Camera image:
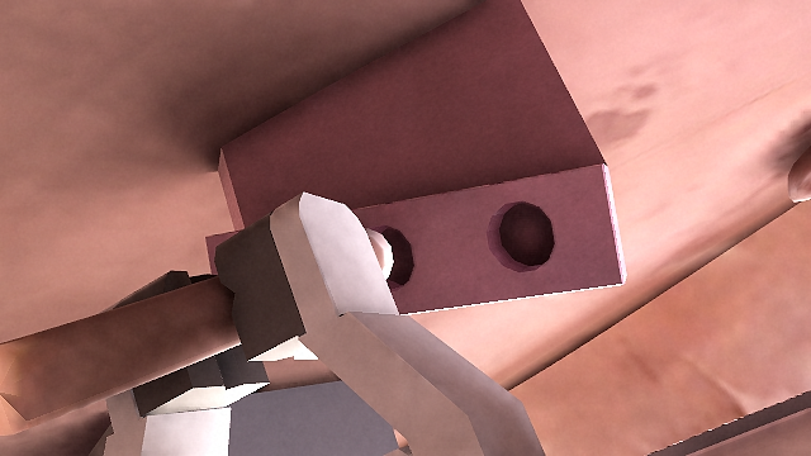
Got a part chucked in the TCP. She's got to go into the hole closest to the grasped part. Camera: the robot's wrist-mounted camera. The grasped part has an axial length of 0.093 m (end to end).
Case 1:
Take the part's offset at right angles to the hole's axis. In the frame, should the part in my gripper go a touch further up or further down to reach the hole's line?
down
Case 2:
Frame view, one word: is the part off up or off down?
up
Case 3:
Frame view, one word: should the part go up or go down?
down
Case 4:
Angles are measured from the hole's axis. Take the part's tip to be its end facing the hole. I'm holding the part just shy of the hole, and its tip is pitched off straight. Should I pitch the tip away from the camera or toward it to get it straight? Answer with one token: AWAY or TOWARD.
AWAY
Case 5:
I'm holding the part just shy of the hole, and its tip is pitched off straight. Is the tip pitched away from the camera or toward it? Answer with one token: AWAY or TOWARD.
TOWARD
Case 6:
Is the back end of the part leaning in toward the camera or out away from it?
away
